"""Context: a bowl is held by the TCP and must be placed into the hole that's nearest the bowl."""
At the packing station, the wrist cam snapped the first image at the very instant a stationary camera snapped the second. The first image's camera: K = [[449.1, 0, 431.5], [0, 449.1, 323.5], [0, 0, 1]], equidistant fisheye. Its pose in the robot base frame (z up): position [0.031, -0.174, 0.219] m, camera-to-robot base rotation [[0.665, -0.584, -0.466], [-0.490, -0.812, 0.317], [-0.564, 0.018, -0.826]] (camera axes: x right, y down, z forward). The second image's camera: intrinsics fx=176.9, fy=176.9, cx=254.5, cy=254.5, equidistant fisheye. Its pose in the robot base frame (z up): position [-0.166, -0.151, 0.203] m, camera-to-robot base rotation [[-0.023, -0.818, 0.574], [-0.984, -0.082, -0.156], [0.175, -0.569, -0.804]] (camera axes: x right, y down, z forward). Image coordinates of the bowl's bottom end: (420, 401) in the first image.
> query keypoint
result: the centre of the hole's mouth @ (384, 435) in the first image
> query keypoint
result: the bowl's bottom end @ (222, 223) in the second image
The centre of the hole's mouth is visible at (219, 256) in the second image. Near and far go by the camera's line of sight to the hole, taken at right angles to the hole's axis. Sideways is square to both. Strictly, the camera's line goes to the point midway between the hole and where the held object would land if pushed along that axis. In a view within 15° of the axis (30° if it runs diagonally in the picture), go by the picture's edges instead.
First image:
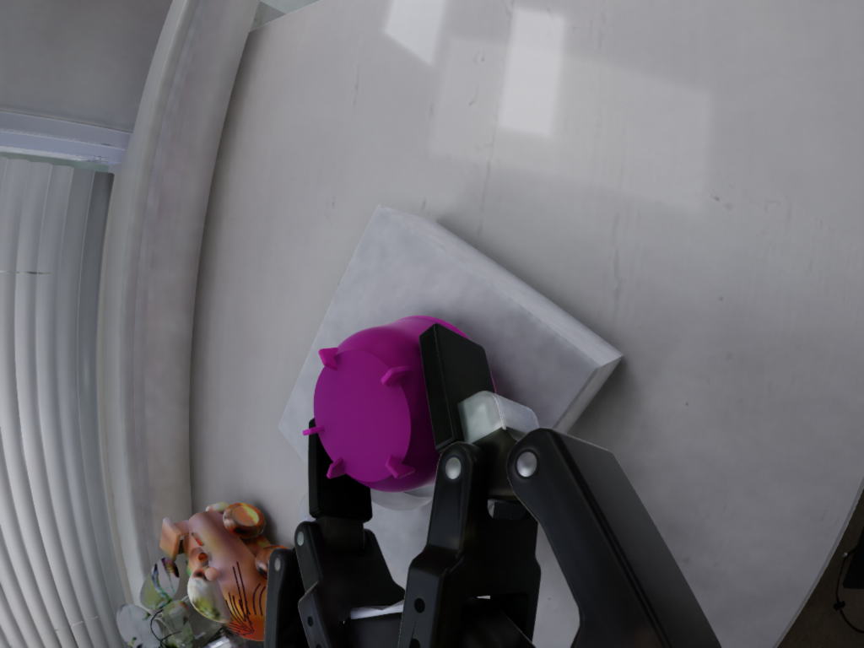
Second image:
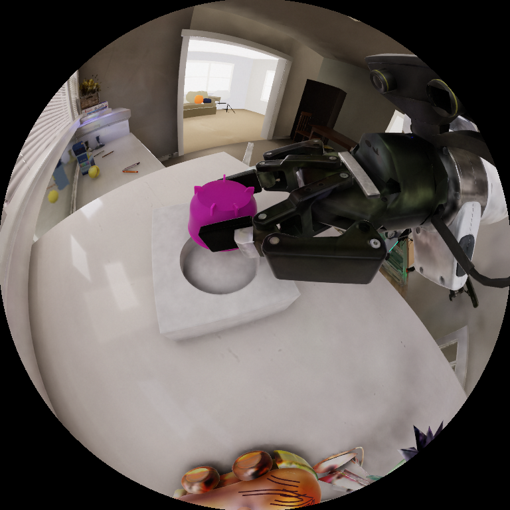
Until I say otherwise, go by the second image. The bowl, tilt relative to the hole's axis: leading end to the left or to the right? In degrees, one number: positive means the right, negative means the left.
0.7
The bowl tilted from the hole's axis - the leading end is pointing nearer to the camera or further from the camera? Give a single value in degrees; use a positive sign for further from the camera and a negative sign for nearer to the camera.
-0.2
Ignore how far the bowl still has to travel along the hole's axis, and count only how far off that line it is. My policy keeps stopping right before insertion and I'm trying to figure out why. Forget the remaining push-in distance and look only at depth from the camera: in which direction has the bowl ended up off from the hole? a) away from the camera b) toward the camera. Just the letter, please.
a
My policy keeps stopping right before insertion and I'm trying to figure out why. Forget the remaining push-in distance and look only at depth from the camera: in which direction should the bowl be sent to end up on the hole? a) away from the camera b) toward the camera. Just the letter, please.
b
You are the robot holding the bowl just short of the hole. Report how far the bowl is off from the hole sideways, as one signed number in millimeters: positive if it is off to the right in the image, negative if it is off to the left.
+1.5 mm
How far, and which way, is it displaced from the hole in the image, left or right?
1.5 mm right
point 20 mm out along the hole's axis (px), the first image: (348, 446)
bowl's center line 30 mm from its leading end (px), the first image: (360, 416)
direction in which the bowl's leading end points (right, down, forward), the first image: [0.57, -0.01, 0.82]
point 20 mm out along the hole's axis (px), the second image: (220, 240)
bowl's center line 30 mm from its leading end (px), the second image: (224, 195)
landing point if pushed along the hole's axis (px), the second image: (222, 229)
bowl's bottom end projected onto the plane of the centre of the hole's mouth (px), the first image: (432, 398)
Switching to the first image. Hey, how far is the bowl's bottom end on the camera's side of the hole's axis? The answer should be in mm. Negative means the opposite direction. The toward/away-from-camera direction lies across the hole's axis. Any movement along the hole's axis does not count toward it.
27.9
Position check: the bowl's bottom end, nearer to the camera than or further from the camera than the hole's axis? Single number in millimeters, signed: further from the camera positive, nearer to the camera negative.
-27.9
